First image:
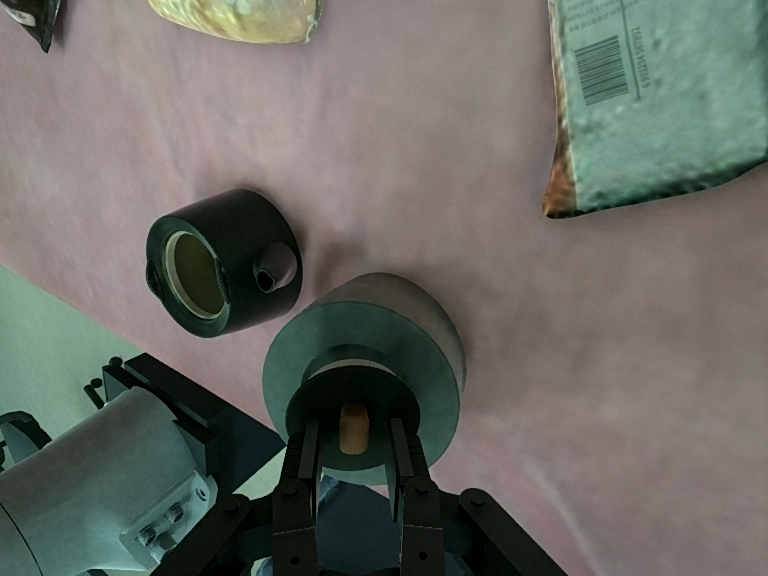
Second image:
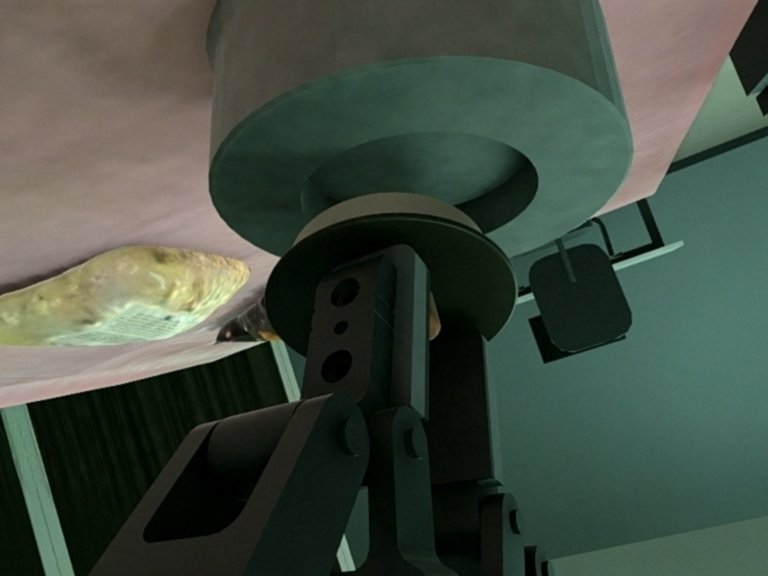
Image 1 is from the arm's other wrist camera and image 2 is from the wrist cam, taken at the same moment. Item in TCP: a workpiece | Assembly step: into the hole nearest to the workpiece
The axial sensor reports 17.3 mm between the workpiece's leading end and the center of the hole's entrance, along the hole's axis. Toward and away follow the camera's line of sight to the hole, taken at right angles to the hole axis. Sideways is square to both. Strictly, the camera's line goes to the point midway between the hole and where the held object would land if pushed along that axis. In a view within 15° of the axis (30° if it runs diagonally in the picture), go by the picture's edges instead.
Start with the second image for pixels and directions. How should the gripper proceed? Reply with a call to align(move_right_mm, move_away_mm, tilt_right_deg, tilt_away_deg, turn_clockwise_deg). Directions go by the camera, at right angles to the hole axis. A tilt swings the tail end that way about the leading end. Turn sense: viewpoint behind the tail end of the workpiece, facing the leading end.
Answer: align(8.9, -1.1, -1, 19, 0)
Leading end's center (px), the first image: (353, 402)
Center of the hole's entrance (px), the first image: (356, 398)
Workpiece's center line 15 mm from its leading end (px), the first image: (353, 424)
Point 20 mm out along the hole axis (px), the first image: (345, 419)
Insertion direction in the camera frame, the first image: [0.21, -0.26, 0.94]
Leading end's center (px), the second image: (389, 266)
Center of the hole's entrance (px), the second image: (418, 200)
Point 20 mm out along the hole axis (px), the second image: (424, 271)
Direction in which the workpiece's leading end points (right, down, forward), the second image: [-0.05, -0.77, 0.64]
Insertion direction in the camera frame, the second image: [-0.06, -0.93, 0.35]
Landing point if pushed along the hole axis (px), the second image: (385, 205)
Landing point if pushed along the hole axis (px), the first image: (362, 385)

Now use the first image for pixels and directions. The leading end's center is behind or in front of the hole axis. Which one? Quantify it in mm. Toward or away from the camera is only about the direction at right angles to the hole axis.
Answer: 8.9 mm in front

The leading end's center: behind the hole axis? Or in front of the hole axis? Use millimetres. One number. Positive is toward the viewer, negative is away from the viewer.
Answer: 8.9
